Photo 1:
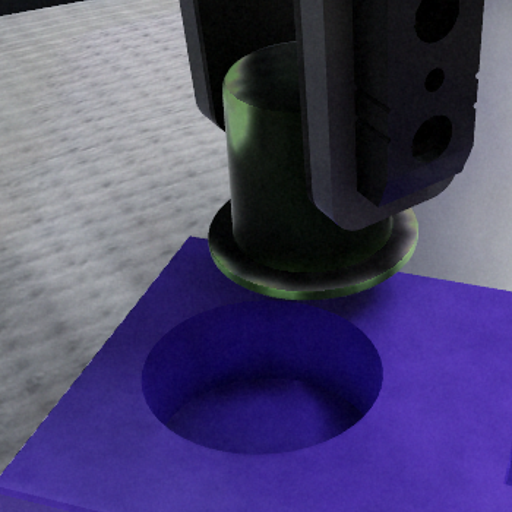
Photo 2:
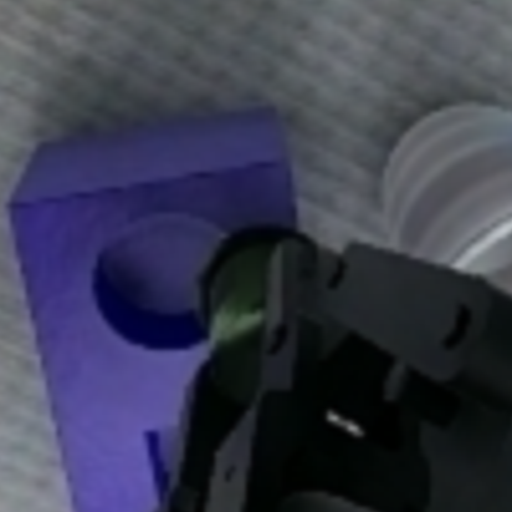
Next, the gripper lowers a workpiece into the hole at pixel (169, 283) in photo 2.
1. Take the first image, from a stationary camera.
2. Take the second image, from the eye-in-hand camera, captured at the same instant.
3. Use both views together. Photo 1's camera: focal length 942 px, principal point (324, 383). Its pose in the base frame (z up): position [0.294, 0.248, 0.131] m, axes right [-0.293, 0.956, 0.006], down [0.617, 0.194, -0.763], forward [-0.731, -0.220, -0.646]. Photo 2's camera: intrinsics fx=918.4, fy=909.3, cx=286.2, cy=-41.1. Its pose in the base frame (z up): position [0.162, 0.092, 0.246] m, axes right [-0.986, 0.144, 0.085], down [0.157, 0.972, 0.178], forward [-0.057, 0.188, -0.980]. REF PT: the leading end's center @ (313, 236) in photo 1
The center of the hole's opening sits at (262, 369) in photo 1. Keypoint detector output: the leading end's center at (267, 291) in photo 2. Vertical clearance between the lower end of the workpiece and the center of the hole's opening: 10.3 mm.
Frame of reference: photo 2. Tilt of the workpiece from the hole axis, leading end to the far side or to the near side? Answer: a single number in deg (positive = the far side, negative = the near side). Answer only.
+1.2
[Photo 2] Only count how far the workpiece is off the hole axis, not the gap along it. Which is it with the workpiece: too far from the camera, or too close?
Too close to the camera, 2.5 mm.
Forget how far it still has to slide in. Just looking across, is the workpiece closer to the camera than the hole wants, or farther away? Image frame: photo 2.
closer
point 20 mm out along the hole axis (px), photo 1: (257, 259)
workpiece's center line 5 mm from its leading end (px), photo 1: (311, 210)
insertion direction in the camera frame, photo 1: [-0.01, 0.76, 0.65]
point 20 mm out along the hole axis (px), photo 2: (166, 330)
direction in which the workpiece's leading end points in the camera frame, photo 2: [-0.01, -0.16, 0.99]
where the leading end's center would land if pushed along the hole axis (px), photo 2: (264, 269)
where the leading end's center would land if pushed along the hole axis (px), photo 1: (313, 288)
